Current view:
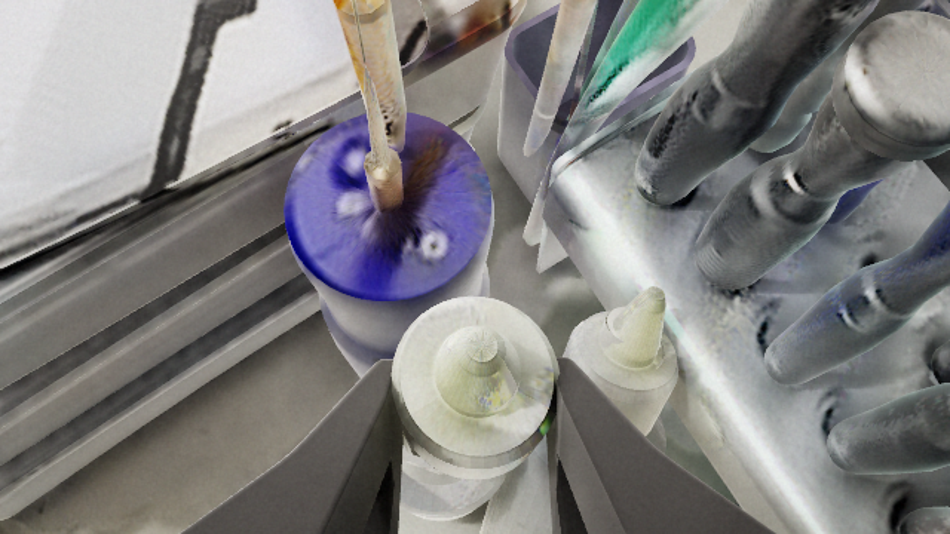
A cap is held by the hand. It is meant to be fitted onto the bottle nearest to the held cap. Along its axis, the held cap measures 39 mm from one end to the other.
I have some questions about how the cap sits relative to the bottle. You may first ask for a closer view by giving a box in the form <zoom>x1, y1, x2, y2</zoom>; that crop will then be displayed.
<zoom>330, 234, 630, 534</zoom>
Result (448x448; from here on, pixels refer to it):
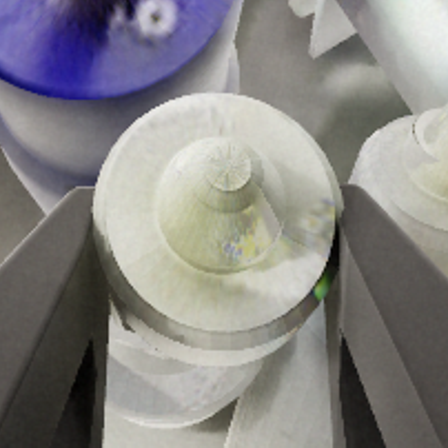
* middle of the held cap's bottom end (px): (212, 255)
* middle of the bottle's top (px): (156, 281)
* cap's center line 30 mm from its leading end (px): (215, 188)
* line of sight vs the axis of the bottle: 6°
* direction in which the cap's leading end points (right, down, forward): [-0.01, 0.34, 0.94]
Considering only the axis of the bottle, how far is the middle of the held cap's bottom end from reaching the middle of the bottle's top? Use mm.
Hard to tell when looking along the axis: probably 29 to 46 mm. A look from the side would settle it.
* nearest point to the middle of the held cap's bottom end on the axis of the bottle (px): (141, 249)
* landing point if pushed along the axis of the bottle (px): (212, 286)
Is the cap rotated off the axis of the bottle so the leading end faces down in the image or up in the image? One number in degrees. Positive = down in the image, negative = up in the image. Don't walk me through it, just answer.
3
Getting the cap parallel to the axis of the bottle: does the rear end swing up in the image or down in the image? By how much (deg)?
down, 3°
